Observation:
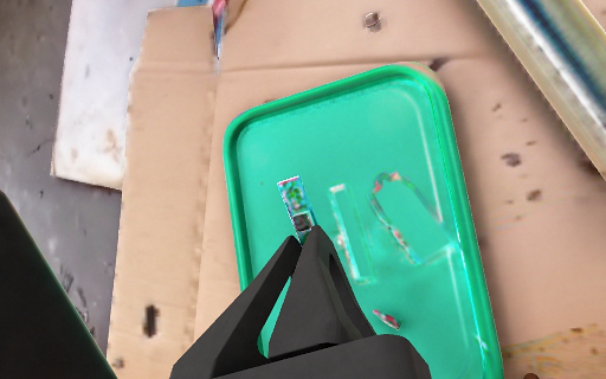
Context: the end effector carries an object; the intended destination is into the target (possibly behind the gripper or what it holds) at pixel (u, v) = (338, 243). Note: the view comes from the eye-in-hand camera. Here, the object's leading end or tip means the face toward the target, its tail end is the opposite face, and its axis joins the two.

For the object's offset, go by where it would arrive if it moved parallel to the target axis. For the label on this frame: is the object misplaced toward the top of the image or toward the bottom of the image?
Top
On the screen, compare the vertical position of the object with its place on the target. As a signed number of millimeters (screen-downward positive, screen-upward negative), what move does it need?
+8.6 mm
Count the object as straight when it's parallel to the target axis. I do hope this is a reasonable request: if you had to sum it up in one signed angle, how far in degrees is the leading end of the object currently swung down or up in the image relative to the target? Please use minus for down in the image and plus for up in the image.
+16°
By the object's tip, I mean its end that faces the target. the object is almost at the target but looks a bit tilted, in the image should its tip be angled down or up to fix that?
its tip should be angled down.
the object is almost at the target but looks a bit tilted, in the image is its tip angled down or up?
its tip is angled up.
